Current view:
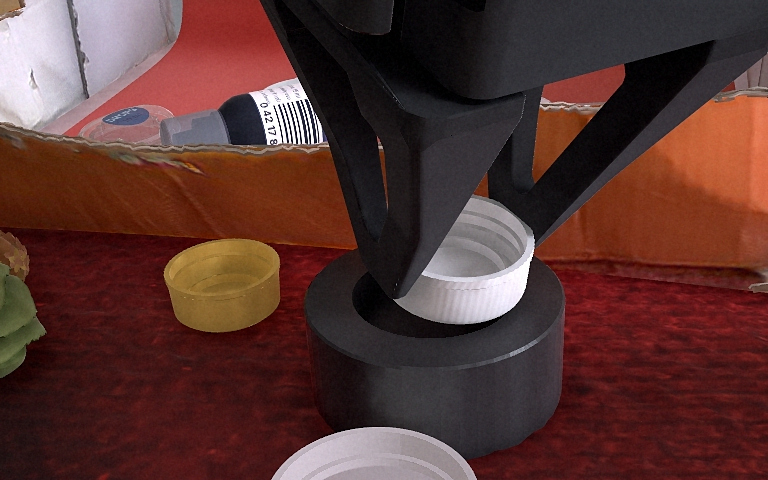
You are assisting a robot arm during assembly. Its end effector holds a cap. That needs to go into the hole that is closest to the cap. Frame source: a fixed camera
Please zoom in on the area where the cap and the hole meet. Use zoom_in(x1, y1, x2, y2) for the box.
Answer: zoom_in(280, 90, 620, 430)
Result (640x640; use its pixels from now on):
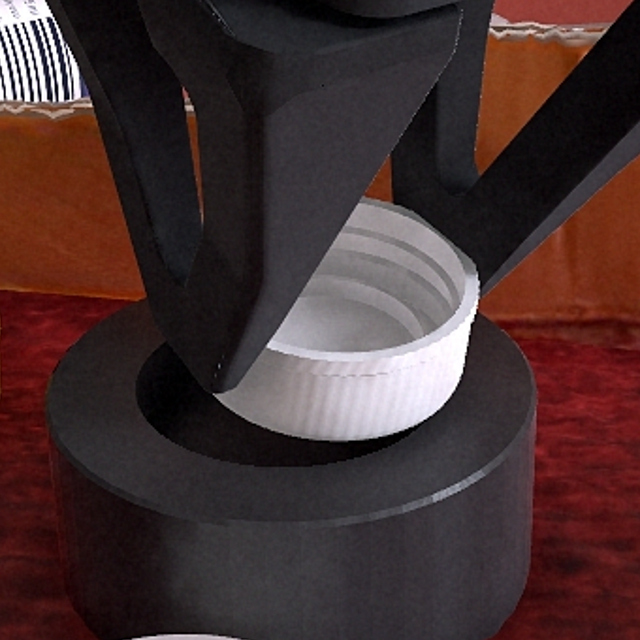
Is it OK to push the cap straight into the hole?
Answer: No. Swing the cap's back end 5° to the left and 7° further from the camera, pivoting on its lower end. Shift the cap 4.8 mm to the left. Then slide it straight in.
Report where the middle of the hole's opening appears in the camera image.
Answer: x=288, y=381
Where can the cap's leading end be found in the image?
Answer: x=326, y=361
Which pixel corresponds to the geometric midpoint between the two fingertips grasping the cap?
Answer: x=317, y=314
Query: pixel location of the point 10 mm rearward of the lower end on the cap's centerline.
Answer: x=331, y=296
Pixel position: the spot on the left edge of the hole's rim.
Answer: x=135, y=384
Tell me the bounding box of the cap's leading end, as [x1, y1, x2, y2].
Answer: [193, 283, 459, 447]
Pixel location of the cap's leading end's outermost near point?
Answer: x=328, y=448
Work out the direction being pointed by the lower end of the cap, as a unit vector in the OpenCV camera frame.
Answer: [-0.03, 0.81, 0.58]
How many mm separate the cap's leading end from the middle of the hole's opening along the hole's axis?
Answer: 3.0 mm
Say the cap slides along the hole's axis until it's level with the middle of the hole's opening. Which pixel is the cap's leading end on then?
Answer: x=326, y=381
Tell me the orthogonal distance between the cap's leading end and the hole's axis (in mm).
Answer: 4.8
